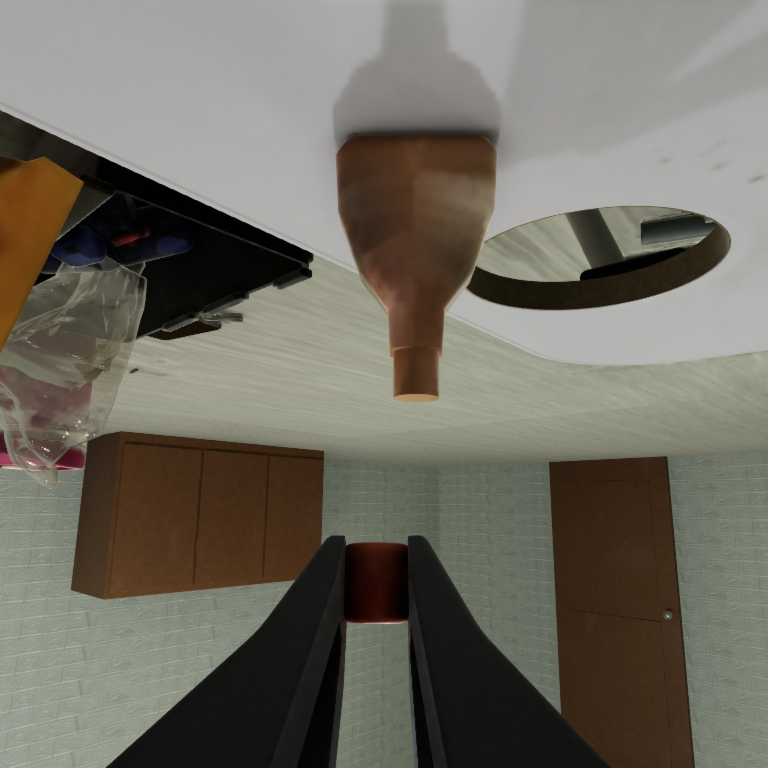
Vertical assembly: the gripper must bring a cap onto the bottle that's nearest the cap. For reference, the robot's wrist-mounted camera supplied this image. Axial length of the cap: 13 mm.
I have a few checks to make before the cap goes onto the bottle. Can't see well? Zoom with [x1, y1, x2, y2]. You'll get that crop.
[190, 360, 520, 690]
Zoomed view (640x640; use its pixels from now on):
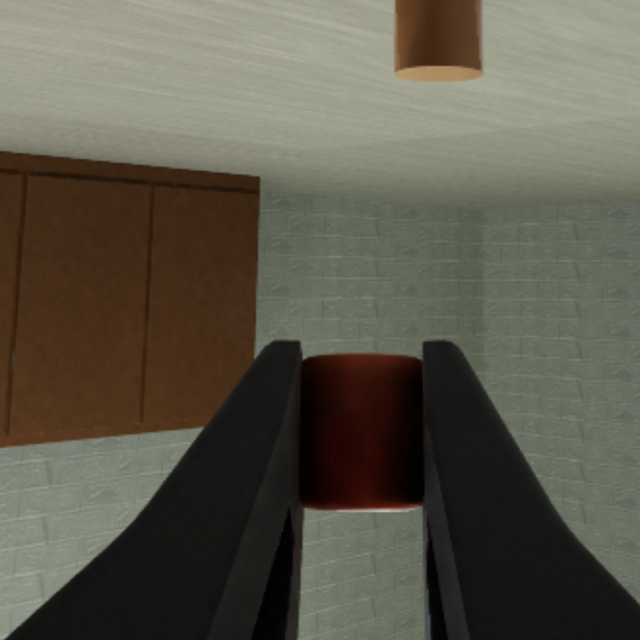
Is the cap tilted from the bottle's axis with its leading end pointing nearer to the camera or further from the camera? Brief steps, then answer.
If it were straight, the cap would be seen about 93° from end-on
It's seen about 85° from end-on
Its tail end leans 93 - 85 = 8° nearer to the camera, so its leading end points further from the camera
=> Further
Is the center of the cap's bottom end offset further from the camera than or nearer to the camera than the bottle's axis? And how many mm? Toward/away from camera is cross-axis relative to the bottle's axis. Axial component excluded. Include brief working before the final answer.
Leading end at (362, 358), bottle at (438, 74)
Gap along the axis ≈ 28.3 mm
Pushed straight on, it lands at (366, 67)
Its miss has a component of 6.1 px nearer to the camera
Scale that way ≈ 1.81 px/mm
Offset = 6.1 / 1.81 = 3.4 mm
=> 3.4 mm nearer
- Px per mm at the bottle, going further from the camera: 1.8
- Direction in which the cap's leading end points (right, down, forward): [0.00, -0.94, 0.35]
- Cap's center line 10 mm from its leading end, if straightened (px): (361, 468)
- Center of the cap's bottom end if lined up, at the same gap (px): (439, 357)
